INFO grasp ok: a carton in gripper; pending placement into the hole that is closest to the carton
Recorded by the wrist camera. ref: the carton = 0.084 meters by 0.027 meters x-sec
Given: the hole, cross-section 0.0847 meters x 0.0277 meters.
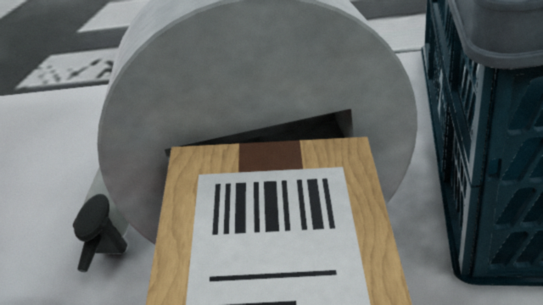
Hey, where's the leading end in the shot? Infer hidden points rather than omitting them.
(270,164)
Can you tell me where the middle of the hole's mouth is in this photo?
(263,154)
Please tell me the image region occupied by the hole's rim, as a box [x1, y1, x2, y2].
[164, 108, 355, 198]
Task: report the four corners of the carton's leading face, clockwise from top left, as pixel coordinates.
(171,146), (367,136), (362,181), (180,191)
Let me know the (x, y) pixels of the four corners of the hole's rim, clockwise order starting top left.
(164,149), (351,108), (355,159), (180,198)
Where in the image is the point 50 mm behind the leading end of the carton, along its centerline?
(275,254)
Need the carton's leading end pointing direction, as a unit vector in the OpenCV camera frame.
[-0.03, -0.65, 0.76]
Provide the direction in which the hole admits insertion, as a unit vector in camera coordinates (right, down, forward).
[-0.15, -0.53, 0.83]
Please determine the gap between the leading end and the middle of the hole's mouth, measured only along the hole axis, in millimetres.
8.8 mm
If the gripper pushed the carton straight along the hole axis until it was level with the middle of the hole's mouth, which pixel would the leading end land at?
(267,154)
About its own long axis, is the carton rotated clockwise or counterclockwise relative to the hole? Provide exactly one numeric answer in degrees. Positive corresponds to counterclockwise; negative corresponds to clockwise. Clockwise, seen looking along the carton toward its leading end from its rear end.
-6
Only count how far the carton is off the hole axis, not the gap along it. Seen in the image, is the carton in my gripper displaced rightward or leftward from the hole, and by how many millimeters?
Rightward, 1.9 mm
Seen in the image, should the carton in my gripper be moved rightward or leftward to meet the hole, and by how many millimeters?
Leftward, 1.9 mm
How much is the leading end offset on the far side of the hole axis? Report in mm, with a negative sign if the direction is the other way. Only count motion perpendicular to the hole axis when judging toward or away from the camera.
+0.5
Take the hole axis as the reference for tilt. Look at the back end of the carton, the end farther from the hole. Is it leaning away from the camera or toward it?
Away
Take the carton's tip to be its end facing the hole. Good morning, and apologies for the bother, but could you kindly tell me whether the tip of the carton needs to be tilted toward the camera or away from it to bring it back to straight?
Away
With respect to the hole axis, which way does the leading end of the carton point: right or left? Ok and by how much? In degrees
right, 8°
